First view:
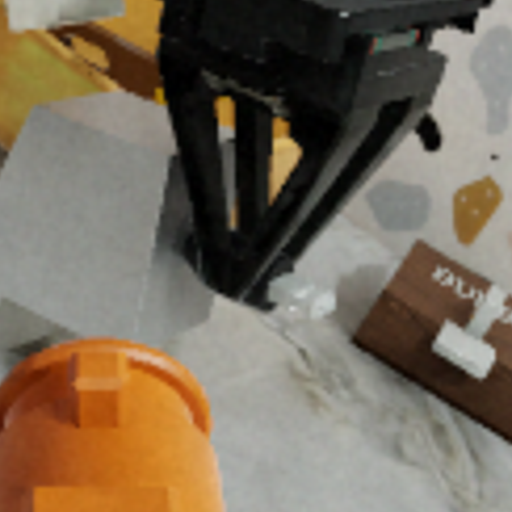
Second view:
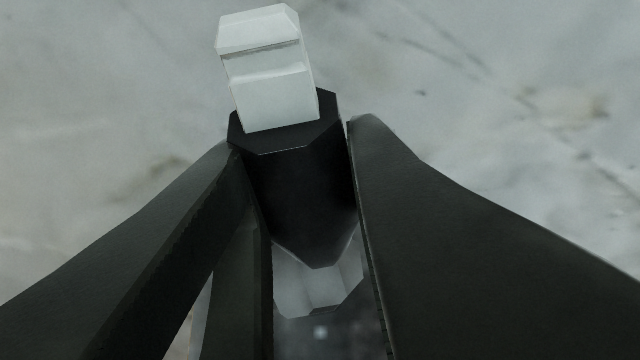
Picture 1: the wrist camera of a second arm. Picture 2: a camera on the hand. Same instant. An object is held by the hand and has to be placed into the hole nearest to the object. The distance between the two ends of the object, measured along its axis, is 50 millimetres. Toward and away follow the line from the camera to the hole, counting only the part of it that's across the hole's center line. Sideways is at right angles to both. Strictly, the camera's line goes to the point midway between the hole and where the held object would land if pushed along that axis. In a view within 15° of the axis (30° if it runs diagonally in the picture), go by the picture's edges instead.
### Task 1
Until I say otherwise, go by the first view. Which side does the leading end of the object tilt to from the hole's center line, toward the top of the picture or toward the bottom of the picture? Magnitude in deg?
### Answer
3° up
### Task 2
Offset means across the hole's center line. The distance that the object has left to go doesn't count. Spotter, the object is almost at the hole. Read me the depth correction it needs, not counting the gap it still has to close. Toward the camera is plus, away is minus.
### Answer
-1.8 mm
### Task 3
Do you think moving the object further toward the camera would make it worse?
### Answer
Yes
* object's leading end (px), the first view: [189, 245]
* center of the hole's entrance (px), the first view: [193, 233]
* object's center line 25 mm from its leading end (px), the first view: [257, 276]
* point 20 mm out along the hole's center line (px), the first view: [247, 254]
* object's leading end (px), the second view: [321, 250]
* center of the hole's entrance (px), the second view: [308, 269]
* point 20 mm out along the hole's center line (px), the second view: [282, 198]
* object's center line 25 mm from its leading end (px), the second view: [292, 151]
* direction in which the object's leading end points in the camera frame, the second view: [0.20, 0.74, 0.65]
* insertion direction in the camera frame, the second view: [0.20, 0.71, 0.68]
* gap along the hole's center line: 1.3 mm
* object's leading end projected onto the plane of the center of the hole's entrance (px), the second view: [323, 254]
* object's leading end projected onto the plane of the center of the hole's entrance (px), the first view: [186, 243]
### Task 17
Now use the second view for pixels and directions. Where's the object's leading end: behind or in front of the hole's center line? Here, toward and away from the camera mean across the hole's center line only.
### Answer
behind
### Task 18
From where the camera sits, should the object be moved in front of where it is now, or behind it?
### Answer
in front
